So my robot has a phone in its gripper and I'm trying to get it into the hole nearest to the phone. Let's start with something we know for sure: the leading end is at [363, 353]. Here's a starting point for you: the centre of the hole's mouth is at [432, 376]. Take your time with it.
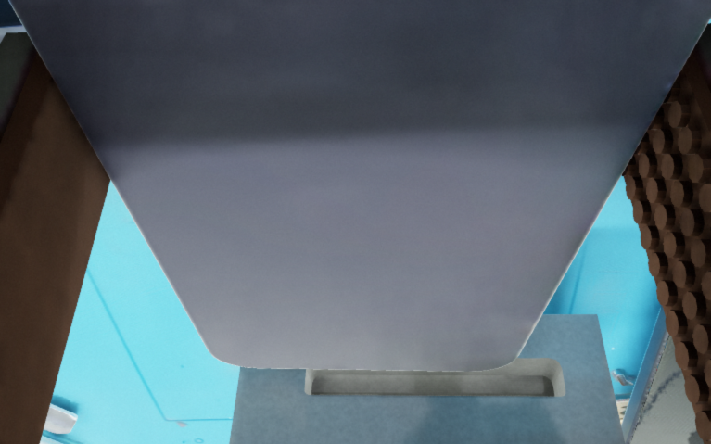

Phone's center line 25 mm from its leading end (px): [362, 310]
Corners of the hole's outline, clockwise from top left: [307, 357], [560, 358], [566, 396], [304, 394]
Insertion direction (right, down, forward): [0.07, 0.58, 0.81]
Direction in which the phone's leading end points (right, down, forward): [0.02, 0.55, 0.84]
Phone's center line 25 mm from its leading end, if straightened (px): [356, 306]
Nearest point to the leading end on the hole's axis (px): [435, 335]
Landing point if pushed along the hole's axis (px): [369, 391]
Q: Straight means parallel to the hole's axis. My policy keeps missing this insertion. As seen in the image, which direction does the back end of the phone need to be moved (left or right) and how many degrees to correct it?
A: Left, 3 degrees
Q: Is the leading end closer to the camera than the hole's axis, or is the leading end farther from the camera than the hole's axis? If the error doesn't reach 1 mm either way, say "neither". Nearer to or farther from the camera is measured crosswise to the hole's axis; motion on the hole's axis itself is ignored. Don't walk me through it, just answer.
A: Closer
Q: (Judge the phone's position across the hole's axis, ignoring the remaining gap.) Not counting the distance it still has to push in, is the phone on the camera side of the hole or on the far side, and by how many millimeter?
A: On the camera side, 4 mm.
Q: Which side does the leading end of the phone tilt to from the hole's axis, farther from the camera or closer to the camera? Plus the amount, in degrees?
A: 2° farther
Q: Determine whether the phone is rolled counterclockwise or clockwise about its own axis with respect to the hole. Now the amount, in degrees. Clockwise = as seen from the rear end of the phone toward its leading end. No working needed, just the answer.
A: 0°
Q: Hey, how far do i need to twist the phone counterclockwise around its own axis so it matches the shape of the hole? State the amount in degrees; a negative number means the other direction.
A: 0
